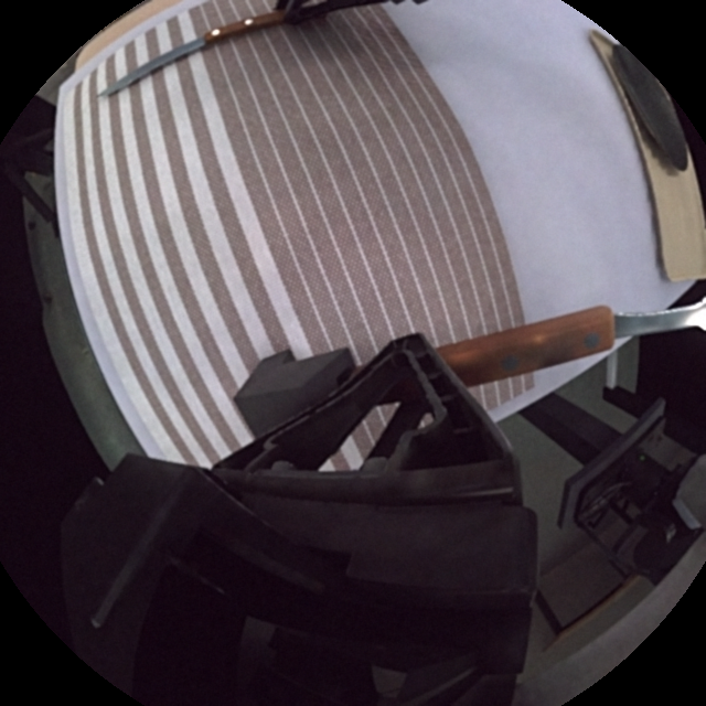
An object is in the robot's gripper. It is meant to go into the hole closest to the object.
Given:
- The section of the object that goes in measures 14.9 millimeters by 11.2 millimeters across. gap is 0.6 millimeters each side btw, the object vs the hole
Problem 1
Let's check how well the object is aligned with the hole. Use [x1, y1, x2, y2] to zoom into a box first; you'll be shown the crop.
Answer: [280, 260, 500, 480]
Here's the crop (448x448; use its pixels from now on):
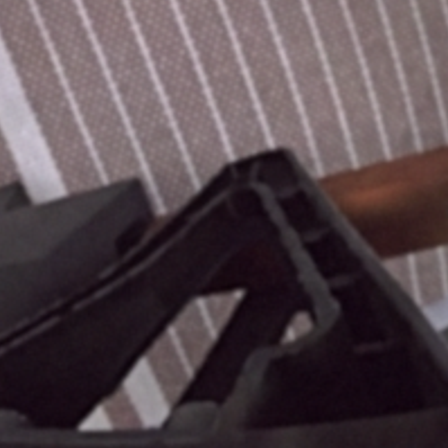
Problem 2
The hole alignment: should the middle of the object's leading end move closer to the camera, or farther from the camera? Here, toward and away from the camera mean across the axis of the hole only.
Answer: Closer
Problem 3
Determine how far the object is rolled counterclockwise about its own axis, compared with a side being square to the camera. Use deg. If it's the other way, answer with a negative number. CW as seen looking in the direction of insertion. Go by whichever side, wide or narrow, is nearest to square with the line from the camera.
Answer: 35
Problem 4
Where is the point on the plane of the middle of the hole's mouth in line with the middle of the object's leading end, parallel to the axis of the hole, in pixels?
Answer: [148, 261]
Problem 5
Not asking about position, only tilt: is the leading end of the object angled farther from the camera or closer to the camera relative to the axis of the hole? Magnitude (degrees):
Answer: 0°
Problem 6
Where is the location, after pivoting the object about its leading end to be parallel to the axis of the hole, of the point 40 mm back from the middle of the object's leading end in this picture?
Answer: [359, 224]
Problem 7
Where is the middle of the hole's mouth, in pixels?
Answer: [144, 263]
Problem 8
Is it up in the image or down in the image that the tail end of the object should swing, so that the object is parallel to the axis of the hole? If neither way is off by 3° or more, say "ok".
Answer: ok
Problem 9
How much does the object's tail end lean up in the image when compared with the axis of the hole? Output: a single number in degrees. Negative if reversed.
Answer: 1
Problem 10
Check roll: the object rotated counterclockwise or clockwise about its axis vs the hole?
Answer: Counterclockwise
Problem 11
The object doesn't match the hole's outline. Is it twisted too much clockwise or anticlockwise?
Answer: anticlockwise
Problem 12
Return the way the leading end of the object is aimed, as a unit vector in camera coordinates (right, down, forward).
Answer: [-0.81, 0.22, 0.54]
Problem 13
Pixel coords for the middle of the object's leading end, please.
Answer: [159, 260]
